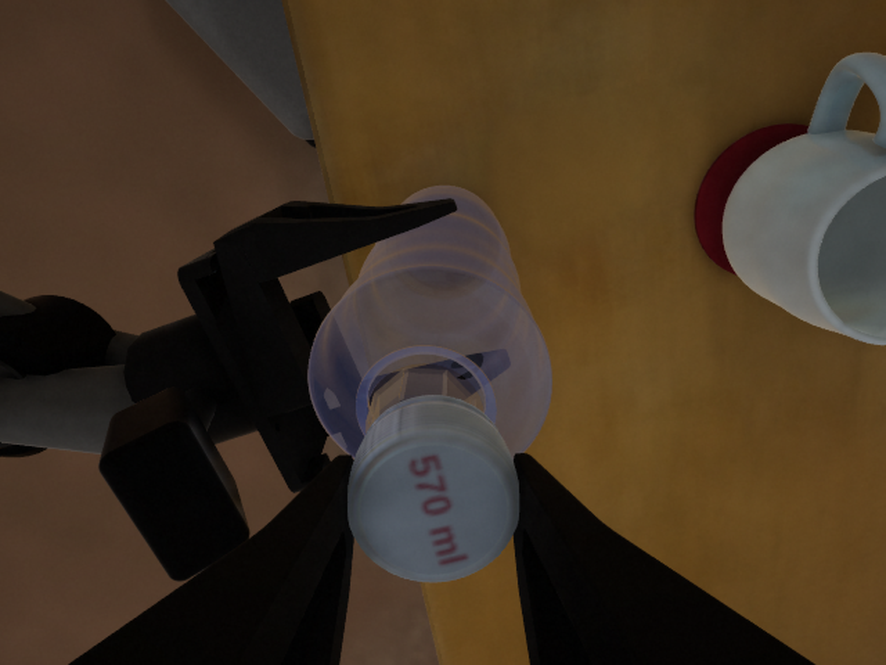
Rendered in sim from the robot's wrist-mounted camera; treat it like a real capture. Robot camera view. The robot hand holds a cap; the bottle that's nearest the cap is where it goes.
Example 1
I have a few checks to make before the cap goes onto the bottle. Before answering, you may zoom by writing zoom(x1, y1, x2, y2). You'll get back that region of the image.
zoom(310, 300, 560, 550)
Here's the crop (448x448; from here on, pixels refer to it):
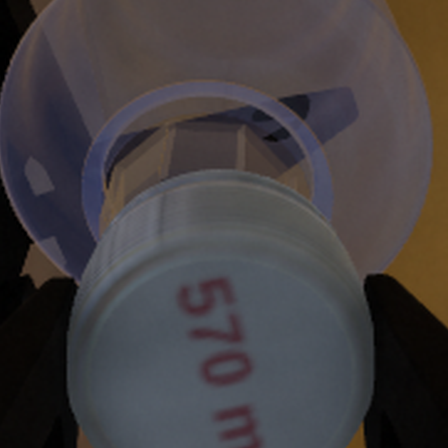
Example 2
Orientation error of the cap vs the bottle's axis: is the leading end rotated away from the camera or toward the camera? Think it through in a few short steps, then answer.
Leading end at (219, 291)
10 mm back along its center line: (220, 335)
If it were straight, that would be at (215, 342)
The difference has a component of 7.1 px toward the camera
At about 7.56 px/mm, that's 7.1 / 7.56 = 0.9 mm
Its back end leans asin(0.9 / 10) = 5° that way, so its leading end points away from the camera
Final answer: Away
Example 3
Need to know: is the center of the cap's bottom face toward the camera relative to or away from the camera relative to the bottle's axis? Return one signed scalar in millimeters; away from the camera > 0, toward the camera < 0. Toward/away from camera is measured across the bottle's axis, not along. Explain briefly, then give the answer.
Leading end at (219, 291), bottle at (198, 260)
Gap along the axis ≈ 9.9 mm
Pushed straight on, it lands at (222, 248)
Its miss has a component of 14.1 px toward the camera
Scale that way ≈ 6.69 px/mm
Offset = 14.1 / 6.69 = 2.1 mm
Final answer: -2.1
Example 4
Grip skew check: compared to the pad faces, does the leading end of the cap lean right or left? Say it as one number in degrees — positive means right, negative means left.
0
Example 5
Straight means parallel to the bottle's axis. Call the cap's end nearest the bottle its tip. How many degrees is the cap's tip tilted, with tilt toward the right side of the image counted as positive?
-3°
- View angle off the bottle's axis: 32°
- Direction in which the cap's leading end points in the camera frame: [-0.03, -0.27, 0.96]
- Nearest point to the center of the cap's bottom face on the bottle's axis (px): (193, 304)
